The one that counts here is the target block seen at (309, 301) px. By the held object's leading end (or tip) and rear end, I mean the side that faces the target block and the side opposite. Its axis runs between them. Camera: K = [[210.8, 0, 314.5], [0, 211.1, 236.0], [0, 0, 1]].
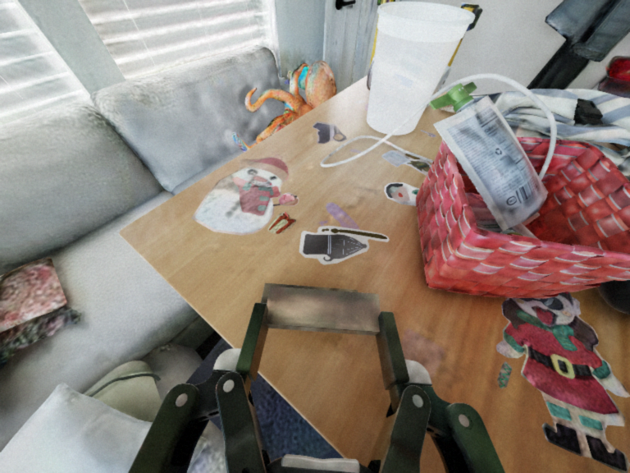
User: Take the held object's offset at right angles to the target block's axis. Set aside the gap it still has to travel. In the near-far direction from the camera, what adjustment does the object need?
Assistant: Move it farther from the camera.
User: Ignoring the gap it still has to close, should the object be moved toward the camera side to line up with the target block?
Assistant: No
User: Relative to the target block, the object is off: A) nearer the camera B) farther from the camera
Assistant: A
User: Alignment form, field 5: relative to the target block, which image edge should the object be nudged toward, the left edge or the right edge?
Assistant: Left edge
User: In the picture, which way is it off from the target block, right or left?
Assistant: right
